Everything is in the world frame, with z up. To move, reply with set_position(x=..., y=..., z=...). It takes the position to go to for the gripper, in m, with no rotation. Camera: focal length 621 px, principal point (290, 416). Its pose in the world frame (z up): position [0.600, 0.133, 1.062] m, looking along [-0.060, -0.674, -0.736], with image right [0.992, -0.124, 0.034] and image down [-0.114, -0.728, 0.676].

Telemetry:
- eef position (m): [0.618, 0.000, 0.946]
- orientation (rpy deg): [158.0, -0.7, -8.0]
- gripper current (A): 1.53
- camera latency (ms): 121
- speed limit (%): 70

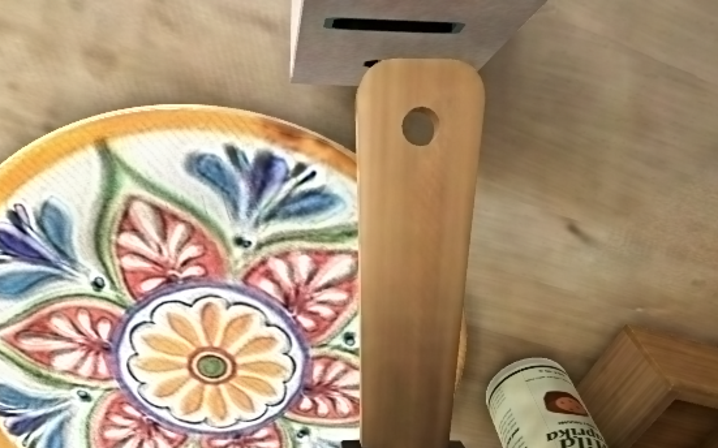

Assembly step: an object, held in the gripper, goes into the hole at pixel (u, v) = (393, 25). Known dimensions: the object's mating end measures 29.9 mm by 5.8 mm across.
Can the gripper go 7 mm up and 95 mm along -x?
set_position(x=0.523, y=0.000, z=0.953)
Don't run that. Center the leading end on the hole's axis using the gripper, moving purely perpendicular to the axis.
set_position(x=0.613, y=-0.006, z=0.934)
